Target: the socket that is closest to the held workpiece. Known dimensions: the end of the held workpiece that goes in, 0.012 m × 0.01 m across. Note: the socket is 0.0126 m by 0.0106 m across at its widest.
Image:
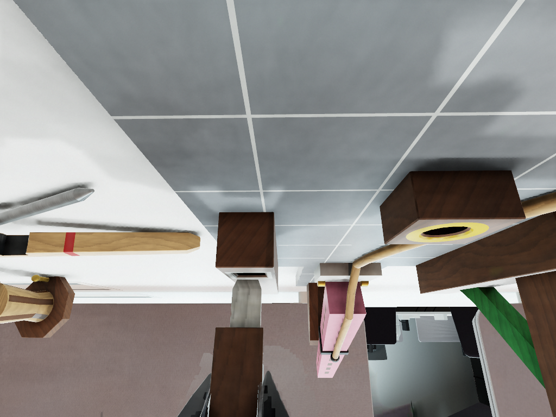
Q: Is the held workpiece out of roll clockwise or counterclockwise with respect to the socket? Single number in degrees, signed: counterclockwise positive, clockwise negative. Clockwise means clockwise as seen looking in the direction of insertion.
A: -3
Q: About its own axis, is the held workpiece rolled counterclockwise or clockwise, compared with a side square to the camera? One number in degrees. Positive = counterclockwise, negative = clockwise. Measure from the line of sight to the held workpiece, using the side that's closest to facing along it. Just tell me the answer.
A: +3
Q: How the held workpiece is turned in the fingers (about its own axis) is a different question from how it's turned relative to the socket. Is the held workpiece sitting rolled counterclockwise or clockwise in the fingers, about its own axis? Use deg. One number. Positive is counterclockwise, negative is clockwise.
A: -1
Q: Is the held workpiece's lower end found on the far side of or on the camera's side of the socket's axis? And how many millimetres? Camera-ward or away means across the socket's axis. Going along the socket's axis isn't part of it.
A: Can't tell exactly from this view: probably between 8.0 mm to the camera's side and 4.0 mm to the far side. A closer look or another angle would help.
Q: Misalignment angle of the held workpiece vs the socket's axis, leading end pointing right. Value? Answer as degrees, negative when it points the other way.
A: +1
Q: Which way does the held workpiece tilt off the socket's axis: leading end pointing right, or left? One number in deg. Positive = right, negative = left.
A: +1
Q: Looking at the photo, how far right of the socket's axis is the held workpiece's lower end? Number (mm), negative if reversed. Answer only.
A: -0.6
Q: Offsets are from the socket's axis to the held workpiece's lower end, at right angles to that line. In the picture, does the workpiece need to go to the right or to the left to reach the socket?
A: It needs to go to the right.
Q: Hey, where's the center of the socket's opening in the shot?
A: (250, 275)
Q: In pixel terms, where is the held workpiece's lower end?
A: (248, 282)
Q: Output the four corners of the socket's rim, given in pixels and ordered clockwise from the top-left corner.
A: (231, 272), (264, 272), (266, 277), (237, 278)
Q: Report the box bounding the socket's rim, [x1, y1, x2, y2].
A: [231, 272, 266, 278]
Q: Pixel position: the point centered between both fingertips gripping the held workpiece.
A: (239, 385)
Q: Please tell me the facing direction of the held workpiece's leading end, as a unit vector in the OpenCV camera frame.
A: [0.01, -0.90, 0.43]
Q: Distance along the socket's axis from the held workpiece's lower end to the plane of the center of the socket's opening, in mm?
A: 2.1 mm
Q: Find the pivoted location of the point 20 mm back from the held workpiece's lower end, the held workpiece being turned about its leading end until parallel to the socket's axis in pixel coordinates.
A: (246, 342)
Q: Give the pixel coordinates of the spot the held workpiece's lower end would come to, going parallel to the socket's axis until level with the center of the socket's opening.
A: (248, 276)
